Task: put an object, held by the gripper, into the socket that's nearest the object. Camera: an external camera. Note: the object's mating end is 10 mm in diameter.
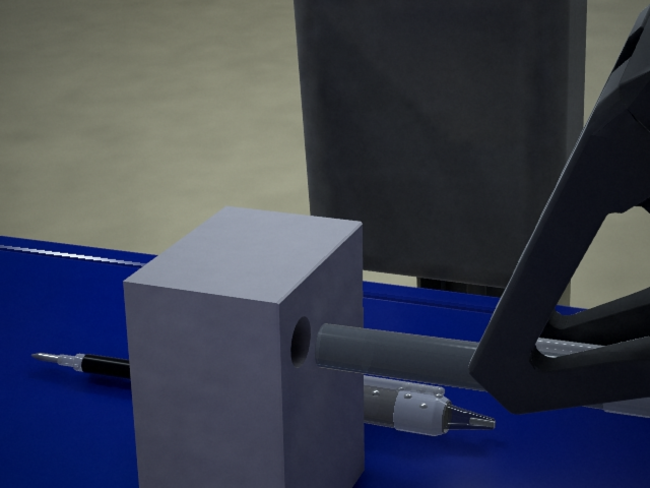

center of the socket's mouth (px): (300, 342)
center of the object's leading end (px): (322, 345)
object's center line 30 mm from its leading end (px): (451, 362)
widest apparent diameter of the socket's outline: 52 px
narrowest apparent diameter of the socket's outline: 18 px
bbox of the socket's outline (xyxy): [290, 316, 310, 368]
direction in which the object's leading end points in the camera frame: [-0.94, -0.10, 0.34]
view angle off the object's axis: 71°
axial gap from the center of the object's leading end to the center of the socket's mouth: 5 mm
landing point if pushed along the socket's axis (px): (303, 342)
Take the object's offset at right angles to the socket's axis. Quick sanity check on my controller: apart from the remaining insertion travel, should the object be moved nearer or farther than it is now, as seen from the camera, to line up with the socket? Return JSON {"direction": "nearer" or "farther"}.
{"direction": "nearer"}
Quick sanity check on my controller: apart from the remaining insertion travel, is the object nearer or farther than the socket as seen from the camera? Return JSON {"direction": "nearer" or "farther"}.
{"direction": "farther"}
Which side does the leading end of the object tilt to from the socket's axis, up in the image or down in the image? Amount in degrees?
down, 1°
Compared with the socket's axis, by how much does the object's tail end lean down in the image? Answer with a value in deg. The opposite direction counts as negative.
-1
